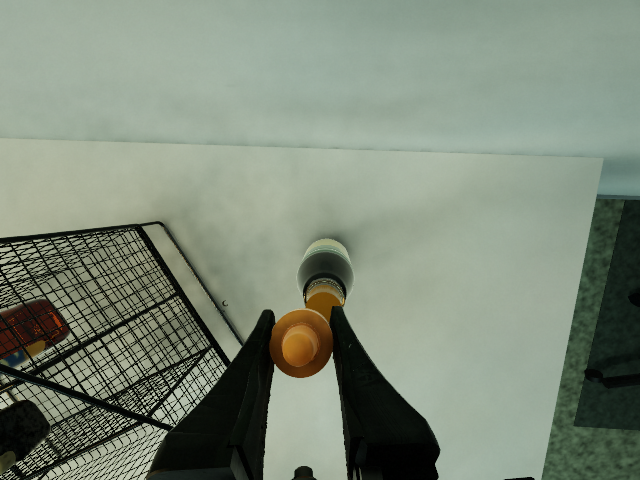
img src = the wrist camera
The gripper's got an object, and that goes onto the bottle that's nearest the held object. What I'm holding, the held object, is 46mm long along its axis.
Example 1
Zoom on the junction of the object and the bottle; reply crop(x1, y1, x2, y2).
crop(220, 250, 450, 480)
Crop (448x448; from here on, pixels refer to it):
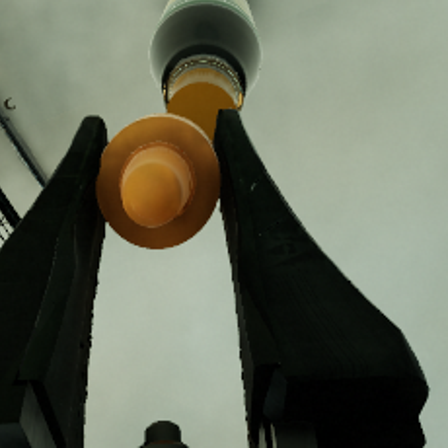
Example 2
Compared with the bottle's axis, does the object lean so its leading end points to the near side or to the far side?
far side
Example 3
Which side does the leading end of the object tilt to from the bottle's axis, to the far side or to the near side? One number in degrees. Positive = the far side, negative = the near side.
+25
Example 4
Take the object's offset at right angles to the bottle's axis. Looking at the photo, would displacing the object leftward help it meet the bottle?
No
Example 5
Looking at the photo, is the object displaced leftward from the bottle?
Yes
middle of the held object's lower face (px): (161,172)
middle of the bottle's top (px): (201,116)
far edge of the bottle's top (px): (197,149)
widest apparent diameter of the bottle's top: 72 px
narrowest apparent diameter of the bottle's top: 67 px
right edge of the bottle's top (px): (237,120)
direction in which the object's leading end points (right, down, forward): [-0.03, 0.27, 0.96]
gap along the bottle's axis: 40.8 mm
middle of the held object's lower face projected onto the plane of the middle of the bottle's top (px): (173,110)
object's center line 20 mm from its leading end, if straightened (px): (152,219)
